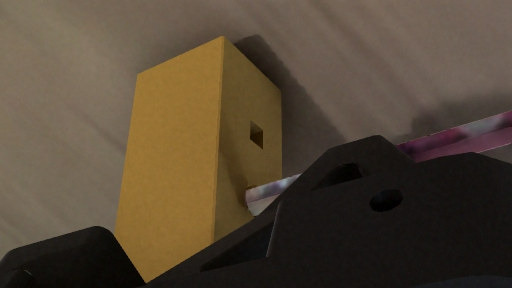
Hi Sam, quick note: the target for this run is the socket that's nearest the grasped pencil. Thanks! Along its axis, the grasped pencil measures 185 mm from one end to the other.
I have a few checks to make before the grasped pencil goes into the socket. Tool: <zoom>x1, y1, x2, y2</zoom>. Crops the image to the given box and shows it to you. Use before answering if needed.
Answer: <zoom>210, 170, 310, 270</zoom>
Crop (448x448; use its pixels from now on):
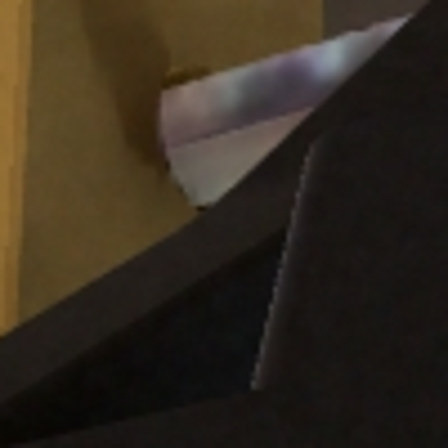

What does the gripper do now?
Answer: Tilt the grasped pencil's rear end 9° toward the viewer, pivoting on its leading end. Shift the grasped pencil 4.7 mm away from the viewer. Then push it straight in.
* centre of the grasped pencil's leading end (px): (179, 148)
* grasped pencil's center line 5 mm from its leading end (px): (259, 125)
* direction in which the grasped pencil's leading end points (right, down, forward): [-0.90, 0.29, 0.32]
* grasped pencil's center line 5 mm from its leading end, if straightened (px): (253, 127)
